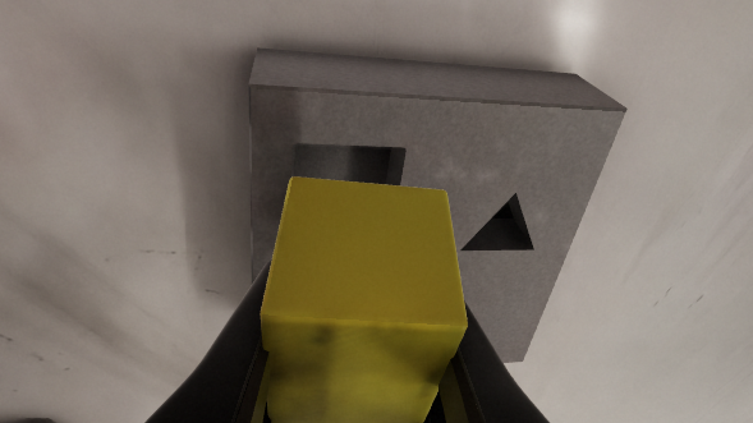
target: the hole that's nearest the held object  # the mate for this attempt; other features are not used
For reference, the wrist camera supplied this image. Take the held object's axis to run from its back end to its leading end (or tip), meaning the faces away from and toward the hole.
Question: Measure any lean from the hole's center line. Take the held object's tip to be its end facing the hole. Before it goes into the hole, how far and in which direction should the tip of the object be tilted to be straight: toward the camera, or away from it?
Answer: 9° away from the camera
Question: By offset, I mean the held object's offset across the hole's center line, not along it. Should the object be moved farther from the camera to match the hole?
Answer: Yes
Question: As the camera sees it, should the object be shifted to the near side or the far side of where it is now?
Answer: the far side
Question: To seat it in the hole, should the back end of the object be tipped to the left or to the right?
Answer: right
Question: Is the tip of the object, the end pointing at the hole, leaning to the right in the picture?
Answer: Yes
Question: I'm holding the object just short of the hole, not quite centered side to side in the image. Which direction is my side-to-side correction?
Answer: Leftward.
